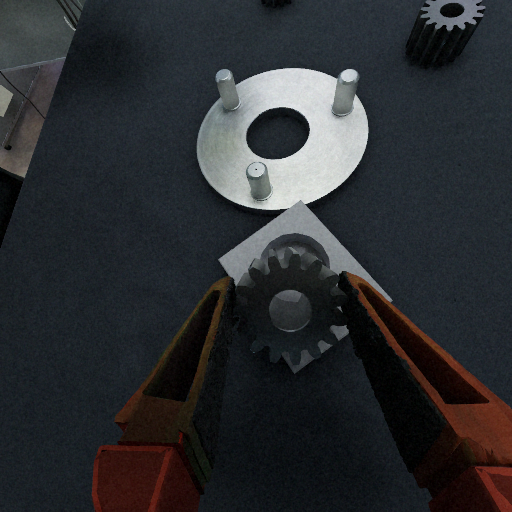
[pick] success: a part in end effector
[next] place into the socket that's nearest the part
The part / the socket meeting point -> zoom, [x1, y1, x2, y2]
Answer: [180, 190, 400, 410]
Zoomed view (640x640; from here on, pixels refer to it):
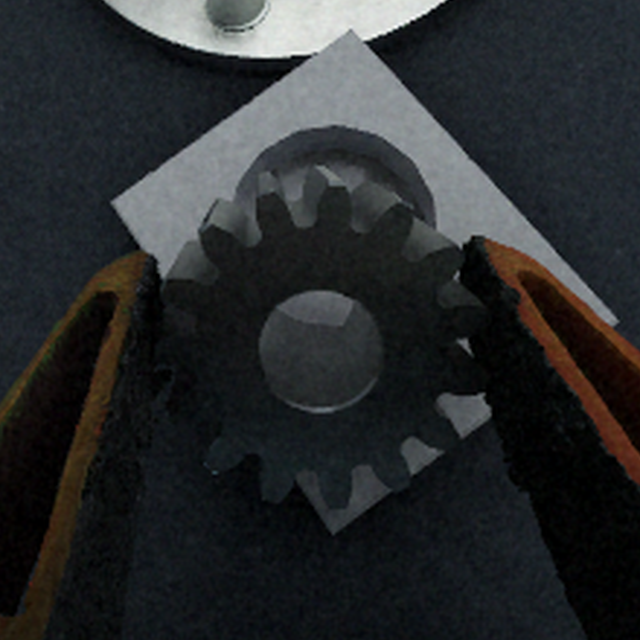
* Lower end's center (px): [305, 296]
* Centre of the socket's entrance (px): [330, 221]
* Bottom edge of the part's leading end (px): [306, 421]
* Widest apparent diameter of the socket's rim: 208 px
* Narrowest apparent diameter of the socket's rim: 198 px
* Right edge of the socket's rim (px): [437, 217]
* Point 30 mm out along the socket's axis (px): [328, 180]
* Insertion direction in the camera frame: [0.17, 0.27, 0.95]
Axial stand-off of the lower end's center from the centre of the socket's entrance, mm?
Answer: Can't tell exactly when looking along the axis: about 24 to 39 mm. A side view would settle it.
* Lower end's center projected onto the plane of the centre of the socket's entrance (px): [312, 314]
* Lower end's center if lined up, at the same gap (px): [328, 180]
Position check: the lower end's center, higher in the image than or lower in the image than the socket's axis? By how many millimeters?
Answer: 19 mm lower
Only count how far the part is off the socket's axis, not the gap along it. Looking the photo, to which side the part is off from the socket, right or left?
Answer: Left
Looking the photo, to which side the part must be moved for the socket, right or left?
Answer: Right
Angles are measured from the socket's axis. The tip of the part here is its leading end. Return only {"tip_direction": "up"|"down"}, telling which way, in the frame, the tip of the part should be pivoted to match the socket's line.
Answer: {"tip_direction": "down"}
